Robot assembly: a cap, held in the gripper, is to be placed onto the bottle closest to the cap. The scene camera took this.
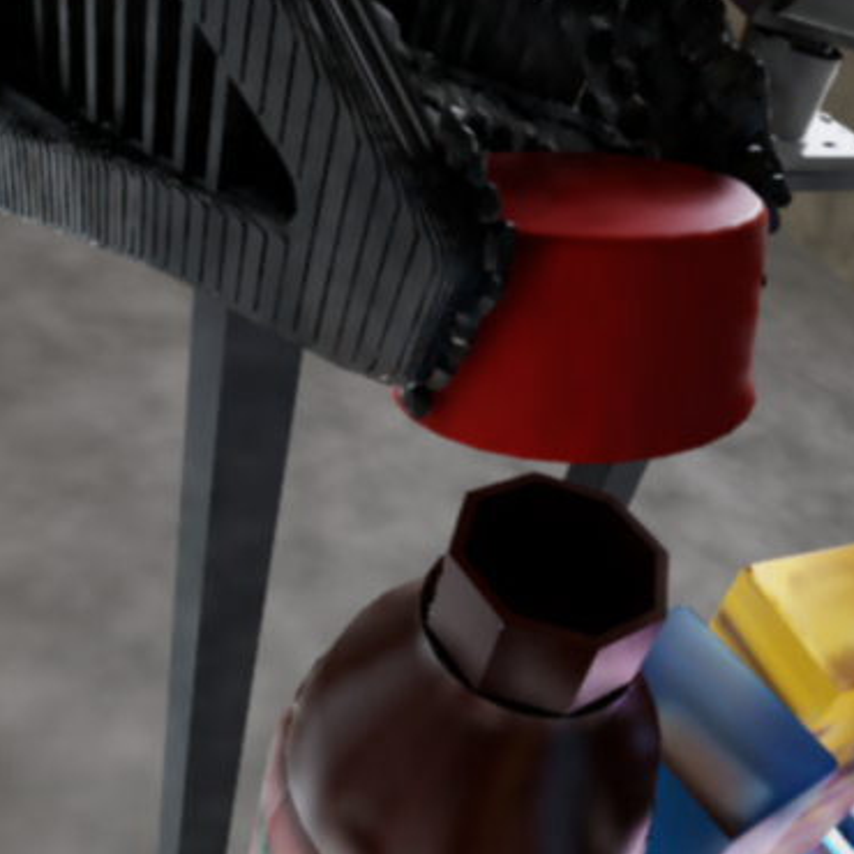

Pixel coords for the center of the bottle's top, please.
[566, 554]
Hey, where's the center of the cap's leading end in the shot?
[572, 376]
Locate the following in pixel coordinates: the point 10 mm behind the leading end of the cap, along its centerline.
[577, 262]
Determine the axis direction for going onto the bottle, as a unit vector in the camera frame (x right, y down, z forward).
[-0.30, 0.73, 0.61]
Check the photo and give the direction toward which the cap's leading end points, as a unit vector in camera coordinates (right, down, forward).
[-0.04, 0.88, 0.48]
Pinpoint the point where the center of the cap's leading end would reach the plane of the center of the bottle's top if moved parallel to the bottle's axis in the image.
[501, 565]
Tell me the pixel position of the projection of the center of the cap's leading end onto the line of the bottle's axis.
[645, 372]
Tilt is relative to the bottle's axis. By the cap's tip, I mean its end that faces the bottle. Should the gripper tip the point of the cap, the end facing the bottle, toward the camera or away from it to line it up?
Away from it
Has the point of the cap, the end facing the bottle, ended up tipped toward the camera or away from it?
Toward the camera
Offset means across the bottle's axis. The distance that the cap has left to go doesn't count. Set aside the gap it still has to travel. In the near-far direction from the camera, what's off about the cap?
It's too near the camera.
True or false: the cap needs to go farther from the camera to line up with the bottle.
True
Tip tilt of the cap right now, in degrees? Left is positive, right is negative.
-17°
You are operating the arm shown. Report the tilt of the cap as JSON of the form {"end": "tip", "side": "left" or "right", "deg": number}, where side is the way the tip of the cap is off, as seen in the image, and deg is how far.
{"end": "tip", "side": "right", "deg": 17}
